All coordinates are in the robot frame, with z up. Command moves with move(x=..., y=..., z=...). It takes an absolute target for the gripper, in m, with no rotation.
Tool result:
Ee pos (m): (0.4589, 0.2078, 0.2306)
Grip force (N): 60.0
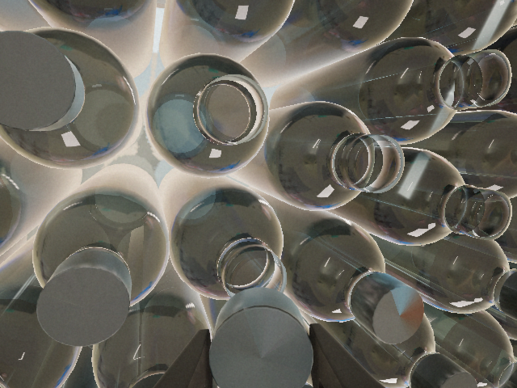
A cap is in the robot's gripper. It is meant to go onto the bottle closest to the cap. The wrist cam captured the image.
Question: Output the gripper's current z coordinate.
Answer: 0.2306 m

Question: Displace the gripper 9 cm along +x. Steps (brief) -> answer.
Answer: Now at (0.4589, 0.2078, 0.2306)
Move by (0.0900, 0.0000, 0.0000)
x: 0.4589 + 0.0900 = 0.5489
y: 0.2078 + 0.0000 = 0.2078
z: 0.2306 + 0.0000 = 0.2306
So: move(x=0.5489, y=0.2078, z=0.2306)
